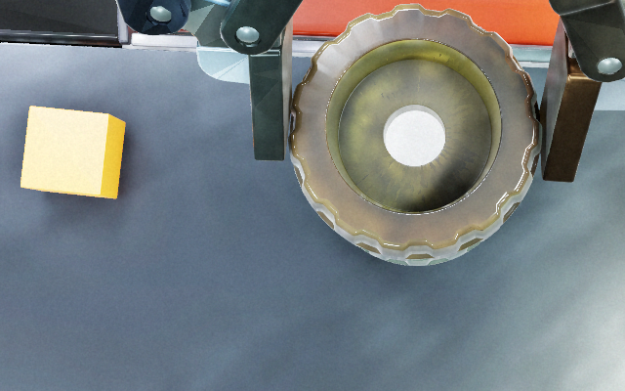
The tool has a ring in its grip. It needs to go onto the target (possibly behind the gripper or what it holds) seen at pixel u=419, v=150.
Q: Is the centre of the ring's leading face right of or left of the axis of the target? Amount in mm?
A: Left, 1 mm

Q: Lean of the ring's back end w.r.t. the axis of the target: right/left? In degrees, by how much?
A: Left, 0.3°

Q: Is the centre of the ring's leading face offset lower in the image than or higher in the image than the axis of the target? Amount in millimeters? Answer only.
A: Higher, 2 mm

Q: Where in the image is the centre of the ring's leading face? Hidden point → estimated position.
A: (415, 140)

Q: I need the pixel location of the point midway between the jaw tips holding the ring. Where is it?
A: (407, 152)

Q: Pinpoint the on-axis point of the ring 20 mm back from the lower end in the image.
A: (414, 131)

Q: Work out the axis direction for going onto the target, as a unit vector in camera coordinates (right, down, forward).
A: [0.09, 0.06, 0.99]

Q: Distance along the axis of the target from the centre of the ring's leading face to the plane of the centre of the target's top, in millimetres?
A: Unclear from nearly end-on: probably 3 to 38 mm. A side view would settle it.

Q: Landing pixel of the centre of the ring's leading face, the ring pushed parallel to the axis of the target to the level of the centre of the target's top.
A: (415, 144)
